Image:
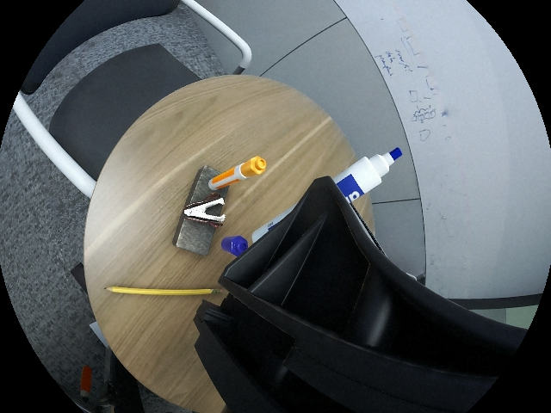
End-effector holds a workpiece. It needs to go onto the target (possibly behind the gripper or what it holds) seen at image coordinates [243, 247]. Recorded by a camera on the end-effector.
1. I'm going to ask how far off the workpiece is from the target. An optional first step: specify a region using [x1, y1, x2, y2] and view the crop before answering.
[200, 190, 300, 290]
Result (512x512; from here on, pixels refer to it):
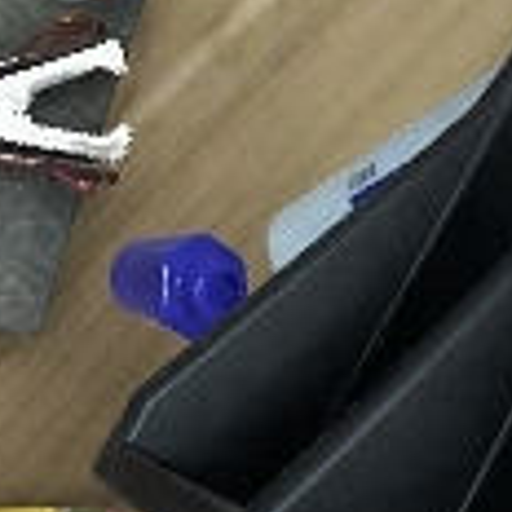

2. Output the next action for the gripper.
Tilt the workpiece's tail end 28.6 degrees toward the bottom of the picture and 8.1 degrees toward the viewer, pivoting on its leading end. Move the workpiece 6.2 mm toward the bottom of the picture and 4.6 mm away from the viewer. Then push it straight on.

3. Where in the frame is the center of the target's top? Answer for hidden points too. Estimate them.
[222, 292]

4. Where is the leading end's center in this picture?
[312, 264]

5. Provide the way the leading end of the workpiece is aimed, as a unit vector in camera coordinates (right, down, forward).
[-0.72, 0.51, 0.47]

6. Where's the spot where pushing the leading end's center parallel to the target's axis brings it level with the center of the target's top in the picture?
[204, 252]
